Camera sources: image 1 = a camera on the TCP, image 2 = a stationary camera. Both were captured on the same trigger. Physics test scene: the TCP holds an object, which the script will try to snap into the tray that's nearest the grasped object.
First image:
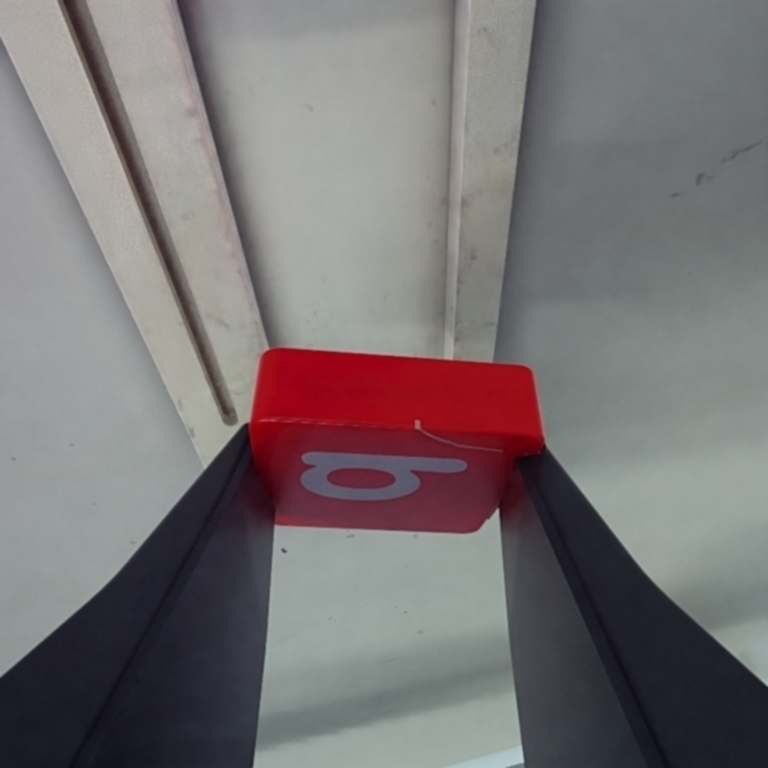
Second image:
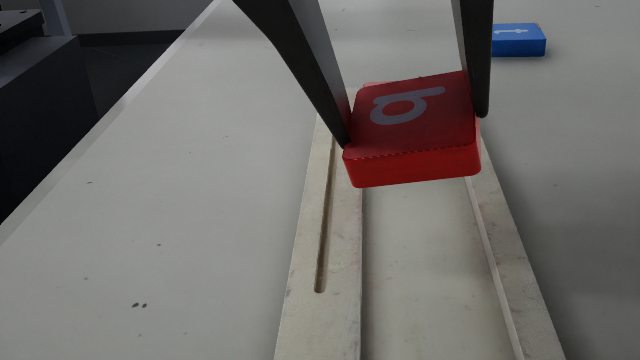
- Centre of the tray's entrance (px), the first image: (358, 297)
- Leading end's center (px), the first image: (385, 424)
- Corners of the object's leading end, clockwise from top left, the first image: (257, 343), (541, 364), (471, 478), (271, 468)
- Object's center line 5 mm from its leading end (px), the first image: (385, 458)
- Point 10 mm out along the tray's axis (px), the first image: (370, 334)
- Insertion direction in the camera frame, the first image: [-0.22, -0.69, 0.69]
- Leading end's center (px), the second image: (417, 141)
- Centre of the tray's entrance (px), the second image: (423, 234)
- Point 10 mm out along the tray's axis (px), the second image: (423, 203)
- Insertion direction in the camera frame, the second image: [0.06, 0.87, 0.48]
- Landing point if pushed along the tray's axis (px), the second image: (416, 234)
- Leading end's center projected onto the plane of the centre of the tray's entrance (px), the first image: (348, 298)
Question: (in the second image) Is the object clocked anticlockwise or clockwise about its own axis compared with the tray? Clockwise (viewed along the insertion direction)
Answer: Clockwise
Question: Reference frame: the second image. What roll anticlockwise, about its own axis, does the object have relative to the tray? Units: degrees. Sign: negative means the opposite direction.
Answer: -9
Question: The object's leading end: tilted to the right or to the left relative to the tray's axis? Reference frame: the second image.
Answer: Right
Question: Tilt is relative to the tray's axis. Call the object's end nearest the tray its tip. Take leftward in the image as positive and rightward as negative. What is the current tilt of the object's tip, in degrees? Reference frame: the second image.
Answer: -12°
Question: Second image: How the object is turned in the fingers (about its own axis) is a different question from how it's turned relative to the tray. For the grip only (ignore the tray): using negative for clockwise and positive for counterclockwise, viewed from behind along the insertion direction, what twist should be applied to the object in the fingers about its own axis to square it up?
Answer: 9°
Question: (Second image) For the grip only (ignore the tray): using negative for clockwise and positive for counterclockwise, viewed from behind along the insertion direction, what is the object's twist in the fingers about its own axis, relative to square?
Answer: -9°
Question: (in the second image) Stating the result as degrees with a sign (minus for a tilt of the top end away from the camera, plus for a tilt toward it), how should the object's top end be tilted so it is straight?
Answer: -12°
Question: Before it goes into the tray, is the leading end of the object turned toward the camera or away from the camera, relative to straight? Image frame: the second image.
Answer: away
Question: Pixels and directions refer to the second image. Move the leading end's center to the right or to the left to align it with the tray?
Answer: Right
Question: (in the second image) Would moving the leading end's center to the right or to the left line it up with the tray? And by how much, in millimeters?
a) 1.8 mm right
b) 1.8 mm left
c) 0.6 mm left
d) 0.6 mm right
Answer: a
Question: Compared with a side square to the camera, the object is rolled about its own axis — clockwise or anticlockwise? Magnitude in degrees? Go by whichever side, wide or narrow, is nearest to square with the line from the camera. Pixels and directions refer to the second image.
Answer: 12° clockwise
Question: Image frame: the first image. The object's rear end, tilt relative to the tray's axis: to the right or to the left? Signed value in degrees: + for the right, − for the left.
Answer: -15
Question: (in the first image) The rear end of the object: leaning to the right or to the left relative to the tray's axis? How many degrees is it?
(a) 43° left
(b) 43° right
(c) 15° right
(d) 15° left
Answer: d
